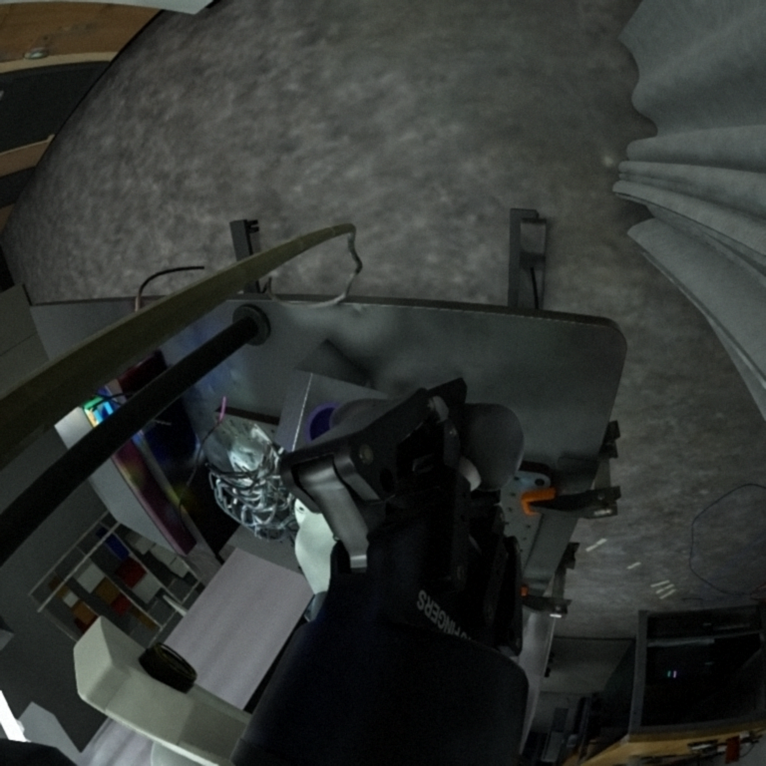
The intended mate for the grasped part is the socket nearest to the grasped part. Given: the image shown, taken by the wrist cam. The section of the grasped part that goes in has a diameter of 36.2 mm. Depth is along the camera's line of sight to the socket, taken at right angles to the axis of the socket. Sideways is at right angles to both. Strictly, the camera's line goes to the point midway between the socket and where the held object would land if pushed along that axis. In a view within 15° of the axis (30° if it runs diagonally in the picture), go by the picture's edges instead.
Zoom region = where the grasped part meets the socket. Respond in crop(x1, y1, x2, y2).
crop(230, 330, 380, 480)
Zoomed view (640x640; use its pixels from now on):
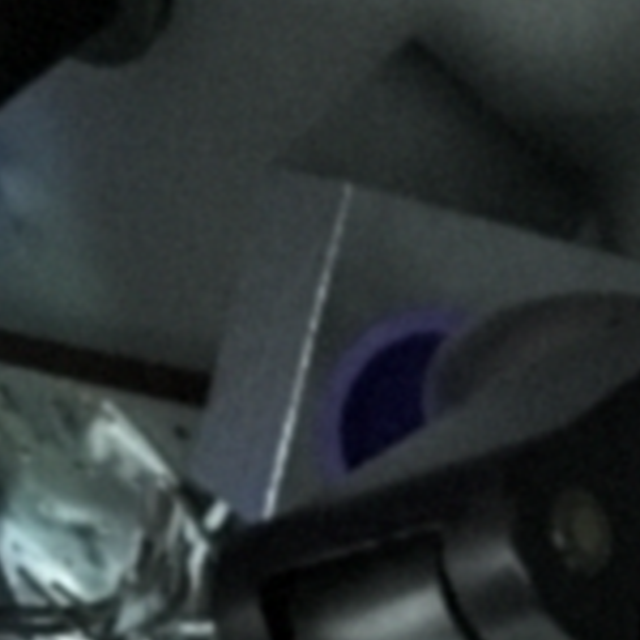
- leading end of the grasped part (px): (483, 392)
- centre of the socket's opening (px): (427, 424)
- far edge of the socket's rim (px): (503, 456)
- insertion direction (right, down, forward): [-0.54, -0.09, 0.84]
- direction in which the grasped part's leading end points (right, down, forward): [-0.55, -0.01, 0.84]
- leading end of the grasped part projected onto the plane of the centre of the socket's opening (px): (405, 361)
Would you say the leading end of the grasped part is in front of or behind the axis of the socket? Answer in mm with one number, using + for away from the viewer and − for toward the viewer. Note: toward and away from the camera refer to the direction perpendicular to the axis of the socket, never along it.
-10
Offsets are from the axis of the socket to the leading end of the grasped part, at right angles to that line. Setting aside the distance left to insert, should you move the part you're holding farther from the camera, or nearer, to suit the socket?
Farther
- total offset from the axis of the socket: 14 mm
